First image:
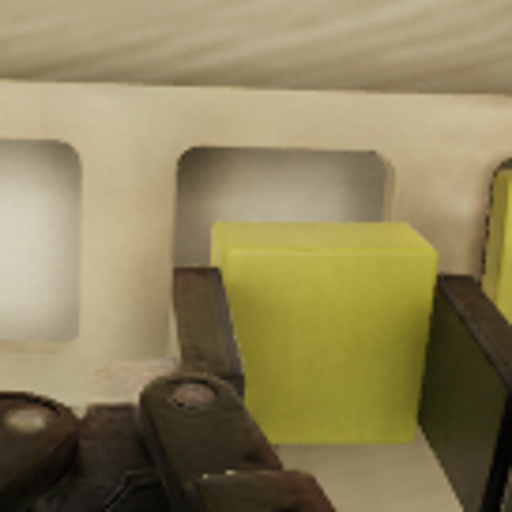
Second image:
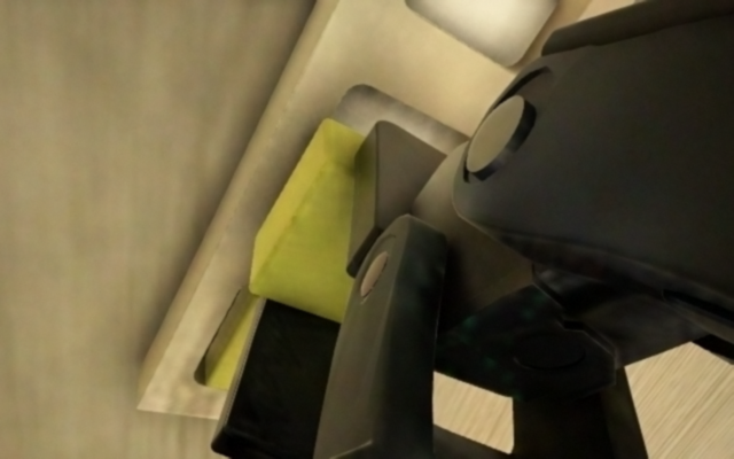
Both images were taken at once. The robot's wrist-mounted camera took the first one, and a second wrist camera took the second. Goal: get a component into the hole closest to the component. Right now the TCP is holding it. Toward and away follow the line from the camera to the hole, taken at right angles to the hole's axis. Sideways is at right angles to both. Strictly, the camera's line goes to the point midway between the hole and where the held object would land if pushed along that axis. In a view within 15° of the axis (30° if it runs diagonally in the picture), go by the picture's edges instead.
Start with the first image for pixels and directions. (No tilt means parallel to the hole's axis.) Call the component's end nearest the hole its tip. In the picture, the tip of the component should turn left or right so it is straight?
right
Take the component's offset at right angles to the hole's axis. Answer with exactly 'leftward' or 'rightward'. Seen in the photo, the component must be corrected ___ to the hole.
leftward
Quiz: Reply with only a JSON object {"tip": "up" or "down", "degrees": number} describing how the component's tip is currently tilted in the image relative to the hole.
{"tip": "up", "degrees": 7.2}
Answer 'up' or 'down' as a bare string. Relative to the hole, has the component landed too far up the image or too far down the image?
down
